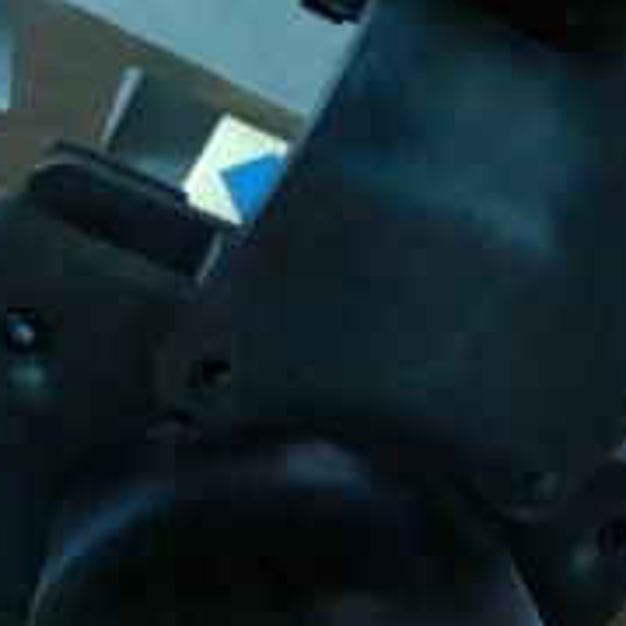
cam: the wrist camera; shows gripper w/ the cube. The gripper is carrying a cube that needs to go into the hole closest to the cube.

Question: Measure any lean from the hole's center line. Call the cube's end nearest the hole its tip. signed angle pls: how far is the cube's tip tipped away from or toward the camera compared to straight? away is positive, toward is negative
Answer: -2°
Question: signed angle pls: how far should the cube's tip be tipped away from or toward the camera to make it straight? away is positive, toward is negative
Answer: +2°
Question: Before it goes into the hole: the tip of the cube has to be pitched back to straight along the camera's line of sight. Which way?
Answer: Away from the lens
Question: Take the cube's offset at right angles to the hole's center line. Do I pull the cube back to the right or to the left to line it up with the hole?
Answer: left
